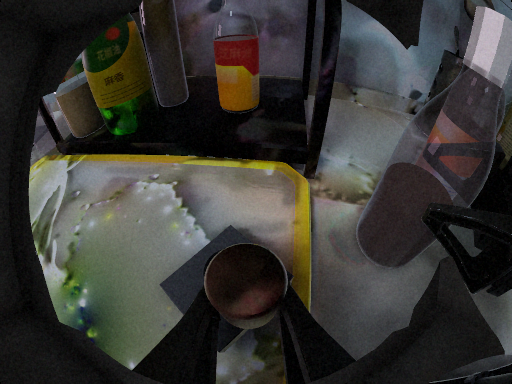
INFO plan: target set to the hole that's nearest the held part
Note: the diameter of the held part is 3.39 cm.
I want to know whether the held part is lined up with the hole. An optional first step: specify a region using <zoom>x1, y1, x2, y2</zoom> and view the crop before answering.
<zoom>160, 174, 370, 384</zoom>
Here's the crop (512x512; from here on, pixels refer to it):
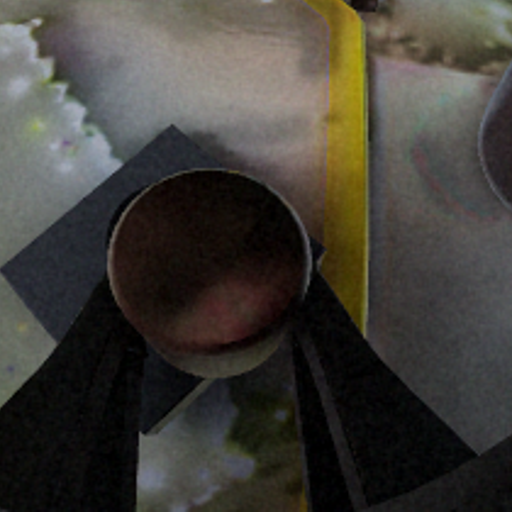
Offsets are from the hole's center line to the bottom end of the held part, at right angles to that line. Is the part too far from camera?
No
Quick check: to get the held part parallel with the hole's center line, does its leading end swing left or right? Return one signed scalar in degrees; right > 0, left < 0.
1
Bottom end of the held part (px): [215, 306]
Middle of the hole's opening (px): [172, 239]
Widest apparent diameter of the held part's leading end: 149 px
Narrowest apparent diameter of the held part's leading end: 138 px
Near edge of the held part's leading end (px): [237, 375]
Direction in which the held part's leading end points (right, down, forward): [0.00, 0.66, 0.75]
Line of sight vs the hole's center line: 21°
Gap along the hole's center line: 7 mm
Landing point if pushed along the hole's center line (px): [216, 312]
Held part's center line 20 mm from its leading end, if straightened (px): [210, 283]
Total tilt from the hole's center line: 1°
